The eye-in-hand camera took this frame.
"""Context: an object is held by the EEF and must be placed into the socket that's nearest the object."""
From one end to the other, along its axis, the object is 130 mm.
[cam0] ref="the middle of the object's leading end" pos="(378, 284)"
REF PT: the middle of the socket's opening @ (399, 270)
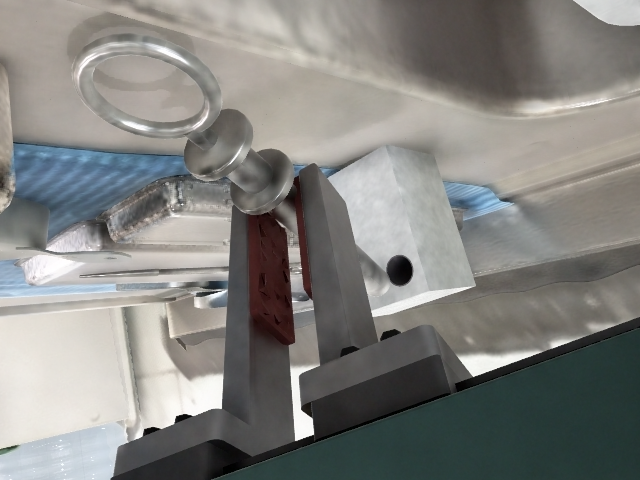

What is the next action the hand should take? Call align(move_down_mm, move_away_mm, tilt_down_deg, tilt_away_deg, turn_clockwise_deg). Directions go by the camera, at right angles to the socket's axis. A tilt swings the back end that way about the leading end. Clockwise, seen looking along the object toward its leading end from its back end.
align(-4.7, 3.4, 22, 13, 0)
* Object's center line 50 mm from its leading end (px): (309, 226)
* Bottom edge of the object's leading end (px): (377, 298)
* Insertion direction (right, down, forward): [0.67, 0.01, 0.74]
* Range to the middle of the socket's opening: 22.4 cm
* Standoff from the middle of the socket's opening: 18.6 mm
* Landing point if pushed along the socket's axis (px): (408, 282)
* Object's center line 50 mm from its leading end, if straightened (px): (276, 293)
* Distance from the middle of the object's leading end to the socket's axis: 5.8 mm
